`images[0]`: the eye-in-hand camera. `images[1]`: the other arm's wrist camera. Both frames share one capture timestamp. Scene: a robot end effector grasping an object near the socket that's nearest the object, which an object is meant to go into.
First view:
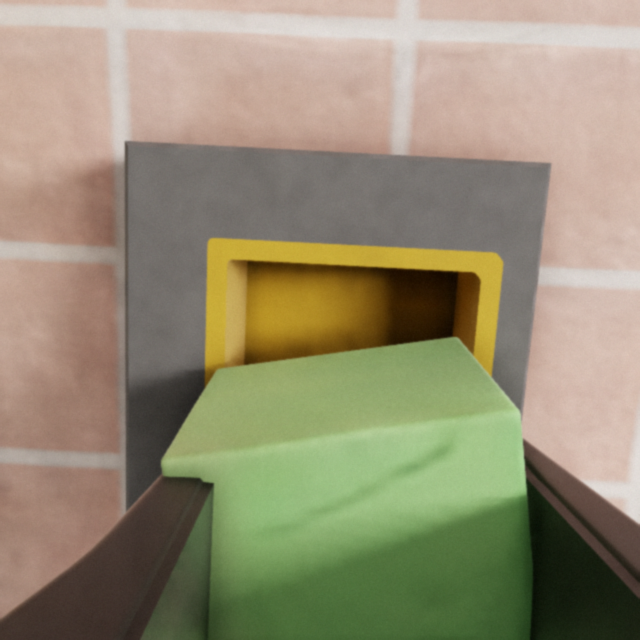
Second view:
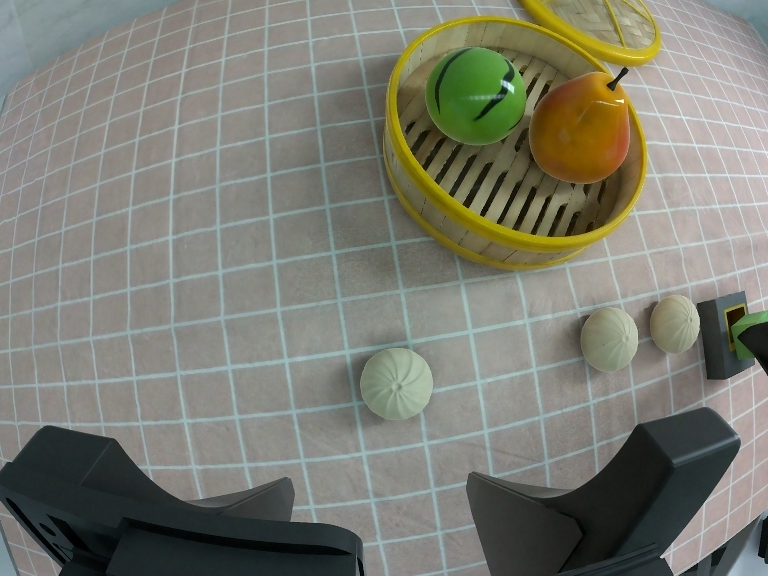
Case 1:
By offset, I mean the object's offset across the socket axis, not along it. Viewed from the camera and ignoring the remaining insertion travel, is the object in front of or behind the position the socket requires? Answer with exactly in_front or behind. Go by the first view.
behind
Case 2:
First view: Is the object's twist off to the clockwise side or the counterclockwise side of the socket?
counterclockwise
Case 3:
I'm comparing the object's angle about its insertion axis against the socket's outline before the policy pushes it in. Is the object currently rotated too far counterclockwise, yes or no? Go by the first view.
Yes.
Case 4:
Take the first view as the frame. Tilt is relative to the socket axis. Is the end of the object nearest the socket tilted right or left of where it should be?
left
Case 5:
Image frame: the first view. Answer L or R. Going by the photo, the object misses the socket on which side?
R
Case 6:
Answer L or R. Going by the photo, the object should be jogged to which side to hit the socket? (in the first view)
L
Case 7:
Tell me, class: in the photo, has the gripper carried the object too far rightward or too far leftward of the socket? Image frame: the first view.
It has carried it too far rightward.
